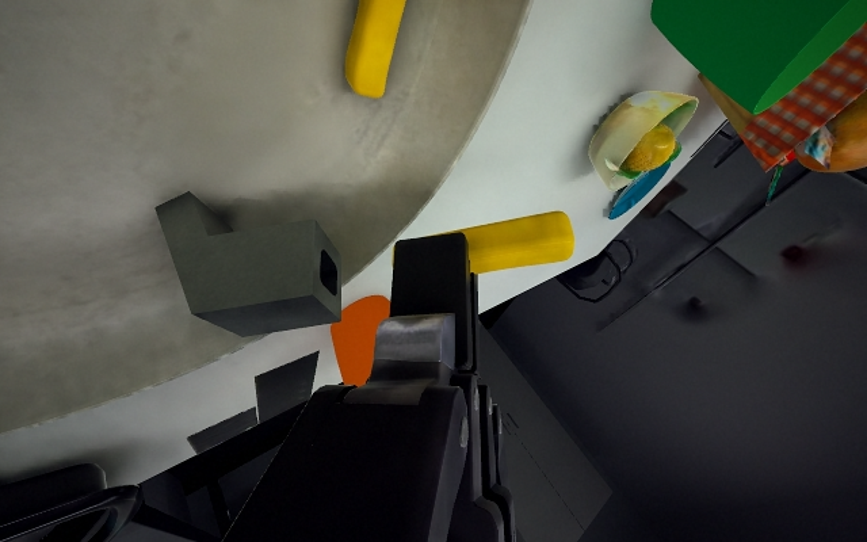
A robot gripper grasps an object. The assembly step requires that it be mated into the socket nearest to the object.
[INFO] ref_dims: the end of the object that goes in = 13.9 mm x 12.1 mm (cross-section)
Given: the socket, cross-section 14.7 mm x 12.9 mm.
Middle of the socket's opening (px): (329, 273)
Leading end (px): (395, 264)
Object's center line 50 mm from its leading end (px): (557, 237)
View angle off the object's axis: 70 degrees
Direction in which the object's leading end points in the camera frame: [-0.96, 0.15, 0.24]
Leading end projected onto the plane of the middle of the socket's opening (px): (329, 275)
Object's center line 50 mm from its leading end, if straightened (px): (550, 239)
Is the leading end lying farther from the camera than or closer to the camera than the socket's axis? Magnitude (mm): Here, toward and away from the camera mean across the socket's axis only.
0 mm
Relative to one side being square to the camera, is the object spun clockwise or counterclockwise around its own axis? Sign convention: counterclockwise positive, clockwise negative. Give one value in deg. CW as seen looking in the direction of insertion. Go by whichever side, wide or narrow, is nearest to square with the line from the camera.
-30
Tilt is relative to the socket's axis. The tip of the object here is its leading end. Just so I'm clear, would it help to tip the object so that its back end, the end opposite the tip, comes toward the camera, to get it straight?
No
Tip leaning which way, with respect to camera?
Away from the camera.
